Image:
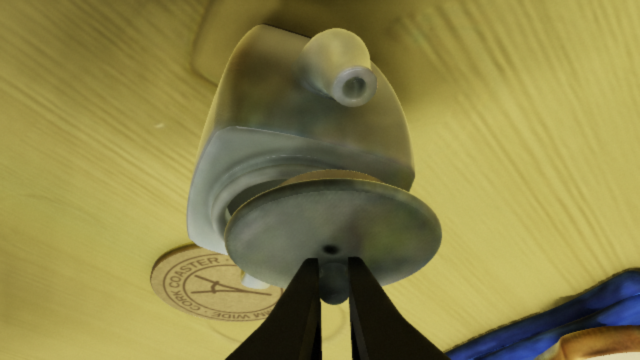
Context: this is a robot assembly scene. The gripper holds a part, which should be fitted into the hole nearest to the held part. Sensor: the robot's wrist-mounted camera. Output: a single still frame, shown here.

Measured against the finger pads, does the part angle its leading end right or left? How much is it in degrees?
0°
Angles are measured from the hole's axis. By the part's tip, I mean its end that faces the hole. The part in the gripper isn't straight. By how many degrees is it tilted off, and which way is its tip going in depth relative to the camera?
5°, tip toward the camera
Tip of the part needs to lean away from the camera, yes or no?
Yes
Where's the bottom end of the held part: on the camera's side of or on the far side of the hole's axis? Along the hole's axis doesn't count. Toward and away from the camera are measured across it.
Camera's side
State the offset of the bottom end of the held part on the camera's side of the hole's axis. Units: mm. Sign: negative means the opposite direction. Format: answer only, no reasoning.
11.4
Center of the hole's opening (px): (293, 226)
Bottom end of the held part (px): (331, 209)
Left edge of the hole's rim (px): (223, 226)
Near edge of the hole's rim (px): (291, 179)
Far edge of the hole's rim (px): (295, 263)
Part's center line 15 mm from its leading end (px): (333, 258)
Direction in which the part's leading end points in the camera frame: [-0.01, -0.80, 0.60]
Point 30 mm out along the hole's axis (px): (290, 322)
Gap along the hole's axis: 2.8 mm
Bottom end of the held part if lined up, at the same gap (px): (293, 233)
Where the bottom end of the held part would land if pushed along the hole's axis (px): (331, 201)
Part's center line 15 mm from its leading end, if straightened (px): (333, 256)
